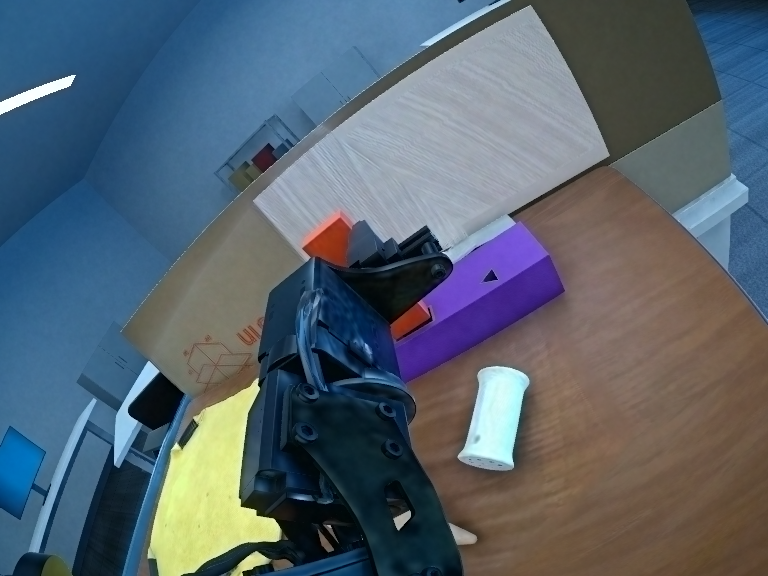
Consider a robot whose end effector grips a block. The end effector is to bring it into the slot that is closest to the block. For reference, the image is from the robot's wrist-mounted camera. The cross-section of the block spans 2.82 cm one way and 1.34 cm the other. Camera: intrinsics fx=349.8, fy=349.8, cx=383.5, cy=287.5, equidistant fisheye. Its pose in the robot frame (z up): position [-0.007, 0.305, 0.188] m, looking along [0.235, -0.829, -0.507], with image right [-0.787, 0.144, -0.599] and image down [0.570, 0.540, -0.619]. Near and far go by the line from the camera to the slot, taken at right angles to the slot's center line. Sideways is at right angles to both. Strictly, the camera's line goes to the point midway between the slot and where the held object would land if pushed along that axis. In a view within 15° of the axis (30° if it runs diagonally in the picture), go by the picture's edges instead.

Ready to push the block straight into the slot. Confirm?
No. Tilt the block's tail end 3° to the near side, pivoting on its lower end. Twist it 3° clockwise, as seen from its tail end. Then guide it straight in.
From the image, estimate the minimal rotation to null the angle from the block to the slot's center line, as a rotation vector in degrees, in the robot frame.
[-3, 0, 0]
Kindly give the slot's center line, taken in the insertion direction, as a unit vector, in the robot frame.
[0.00, 0.00, -1.00]
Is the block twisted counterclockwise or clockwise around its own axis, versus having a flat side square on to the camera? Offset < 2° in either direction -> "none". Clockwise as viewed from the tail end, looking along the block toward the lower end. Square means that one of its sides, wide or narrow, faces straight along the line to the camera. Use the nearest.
clockwise
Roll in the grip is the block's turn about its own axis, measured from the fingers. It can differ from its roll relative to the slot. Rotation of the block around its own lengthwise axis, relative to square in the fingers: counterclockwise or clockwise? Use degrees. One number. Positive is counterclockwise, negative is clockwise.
1
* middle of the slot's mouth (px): (412, 324)
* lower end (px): (411, 323)
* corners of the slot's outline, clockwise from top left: (394, 327), (429, 306), (433, 320), (396, 342)
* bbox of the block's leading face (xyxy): [393, 305, 430, 340]
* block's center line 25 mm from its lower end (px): (388, 299)
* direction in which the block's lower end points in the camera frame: [0.61, 0.64, 0.47]
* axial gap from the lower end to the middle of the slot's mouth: 1.8 mm
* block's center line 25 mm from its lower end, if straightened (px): (388, 300)
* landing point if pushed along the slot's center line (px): (412, 324)
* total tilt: 3°
